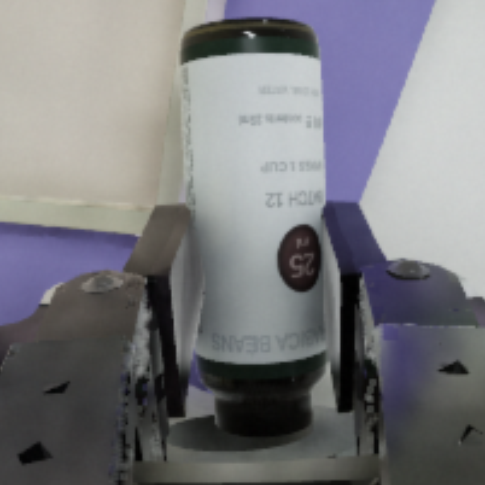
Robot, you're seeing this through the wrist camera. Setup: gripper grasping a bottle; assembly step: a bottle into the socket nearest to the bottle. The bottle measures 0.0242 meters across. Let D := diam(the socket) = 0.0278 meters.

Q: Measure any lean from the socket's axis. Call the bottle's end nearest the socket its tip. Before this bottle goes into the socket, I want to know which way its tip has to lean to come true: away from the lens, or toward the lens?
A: Toward the lens
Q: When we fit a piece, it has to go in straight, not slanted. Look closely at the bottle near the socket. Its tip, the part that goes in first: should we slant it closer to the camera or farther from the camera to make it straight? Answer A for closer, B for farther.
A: A
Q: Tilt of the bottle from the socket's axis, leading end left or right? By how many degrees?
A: 0.0 degrees
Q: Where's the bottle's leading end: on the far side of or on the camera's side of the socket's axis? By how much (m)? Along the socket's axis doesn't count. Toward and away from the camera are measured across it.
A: Far side, 0.0031 m
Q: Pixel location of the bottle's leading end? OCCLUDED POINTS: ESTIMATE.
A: (264, 419)
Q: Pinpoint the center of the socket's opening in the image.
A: (236, 430)
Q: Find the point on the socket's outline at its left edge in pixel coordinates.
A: (160, 433)
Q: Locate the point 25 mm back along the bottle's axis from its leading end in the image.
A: (259, 285)
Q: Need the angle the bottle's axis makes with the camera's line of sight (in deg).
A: 69.5 degrees
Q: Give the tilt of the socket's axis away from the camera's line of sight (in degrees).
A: 75.5 degrees
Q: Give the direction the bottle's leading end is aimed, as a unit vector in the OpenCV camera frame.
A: [0.04, 0.97, 0.25]
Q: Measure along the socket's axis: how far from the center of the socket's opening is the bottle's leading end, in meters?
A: 0.0011 m
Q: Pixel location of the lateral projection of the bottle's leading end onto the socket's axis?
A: (236, 424)
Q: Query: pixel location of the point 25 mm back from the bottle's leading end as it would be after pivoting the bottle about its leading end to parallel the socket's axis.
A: (258, 284)
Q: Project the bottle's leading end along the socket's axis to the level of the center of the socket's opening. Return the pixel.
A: (264, 424)
